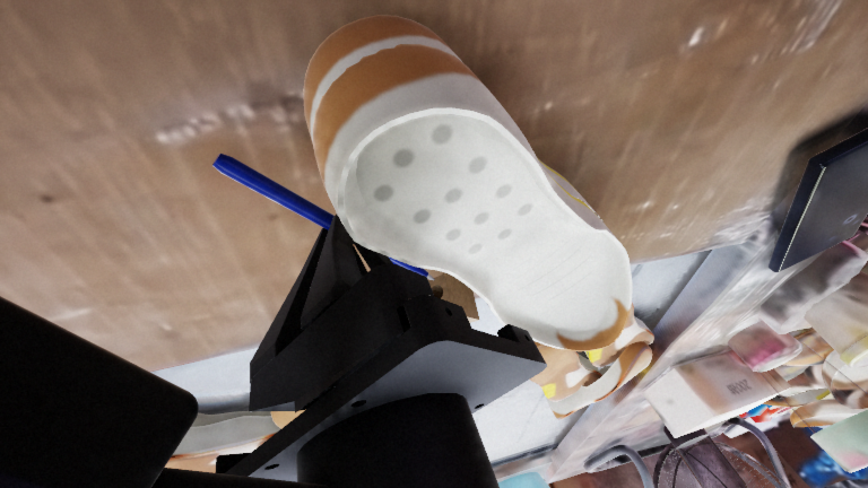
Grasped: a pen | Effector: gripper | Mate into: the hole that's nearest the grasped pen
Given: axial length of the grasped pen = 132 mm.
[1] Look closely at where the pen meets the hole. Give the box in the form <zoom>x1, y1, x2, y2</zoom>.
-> <zoom>380, 230, 500, 350</zoom>
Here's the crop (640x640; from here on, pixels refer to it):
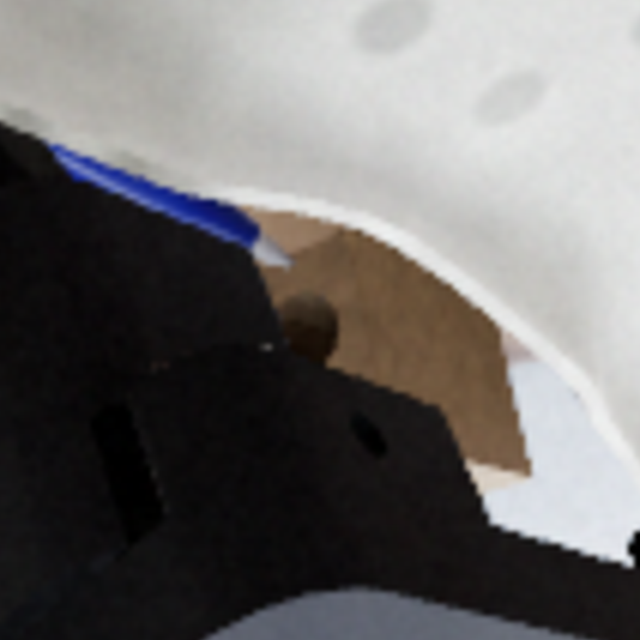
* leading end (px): [290, 263]
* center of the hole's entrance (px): [302, 333]
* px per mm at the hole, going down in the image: 8.5
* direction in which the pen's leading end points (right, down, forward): [0.67, 0.43, 0.61]
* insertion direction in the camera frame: [0.54, 0.28, 0.79]
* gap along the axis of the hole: 2.3 mm
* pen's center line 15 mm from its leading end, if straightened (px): [218, 236]
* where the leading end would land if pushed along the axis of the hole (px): [300, 266]
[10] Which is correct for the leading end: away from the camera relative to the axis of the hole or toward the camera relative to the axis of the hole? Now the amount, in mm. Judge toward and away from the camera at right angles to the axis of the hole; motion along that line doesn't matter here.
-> 3.4 mm away
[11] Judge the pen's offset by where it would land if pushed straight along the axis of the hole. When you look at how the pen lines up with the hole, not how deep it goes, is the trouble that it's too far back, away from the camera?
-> Yes
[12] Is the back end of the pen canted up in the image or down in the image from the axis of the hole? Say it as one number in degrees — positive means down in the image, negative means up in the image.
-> -7
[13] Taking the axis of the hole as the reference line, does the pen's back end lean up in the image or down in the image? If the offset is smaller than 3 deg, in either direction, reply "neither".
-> up
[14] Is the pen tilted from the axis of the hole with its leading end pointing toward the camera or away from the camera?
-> toward
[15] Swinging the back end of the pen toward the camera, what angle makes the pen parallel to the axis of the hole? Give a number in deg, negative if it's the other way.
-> 14
